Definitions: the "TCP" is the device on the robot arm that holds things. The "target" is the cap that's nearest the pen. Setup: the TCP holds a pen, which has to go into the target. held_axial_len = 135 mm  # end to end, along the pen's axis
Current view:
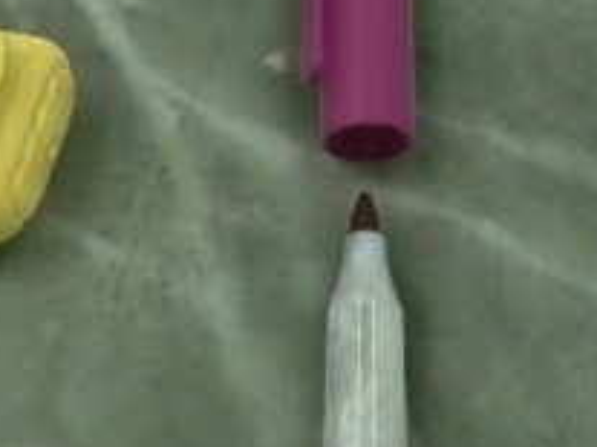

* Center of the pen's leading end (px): (365, 193)
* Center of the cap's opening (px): (368, 143)
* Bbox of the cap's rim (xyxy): [327, 124, 408, 161]
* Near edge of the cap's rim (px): (367, 124)
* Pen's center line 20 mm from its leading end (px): (364, 368)
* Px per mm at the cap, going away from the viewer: 3.9
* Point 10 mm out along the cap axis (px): (369, 226)
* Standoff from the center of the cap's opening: 5 mm
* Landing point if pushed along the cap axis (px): (364, 149)
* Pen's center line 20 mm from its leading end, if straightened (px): (367, 372)

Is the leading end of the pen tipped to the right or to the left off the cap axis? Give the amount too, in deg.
Right, 1 degree

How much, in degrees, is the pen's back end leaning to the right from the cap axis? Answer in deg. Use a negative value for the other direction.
-1

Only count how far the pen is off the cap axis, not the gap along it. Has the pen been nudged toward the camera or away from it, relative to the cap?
Away from it

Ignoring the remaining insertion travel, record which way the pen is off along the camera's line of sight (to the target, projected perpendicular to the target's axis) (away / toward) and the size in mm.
Away, 2 mm

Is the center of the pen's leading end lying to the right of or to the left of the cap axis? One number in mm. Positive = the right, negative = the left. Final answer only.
0

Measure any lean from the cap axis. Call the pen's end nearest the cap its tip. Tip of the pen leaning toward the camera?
No

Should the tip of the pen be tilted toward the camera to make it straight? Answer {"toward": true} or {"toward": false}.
{"toward": true}
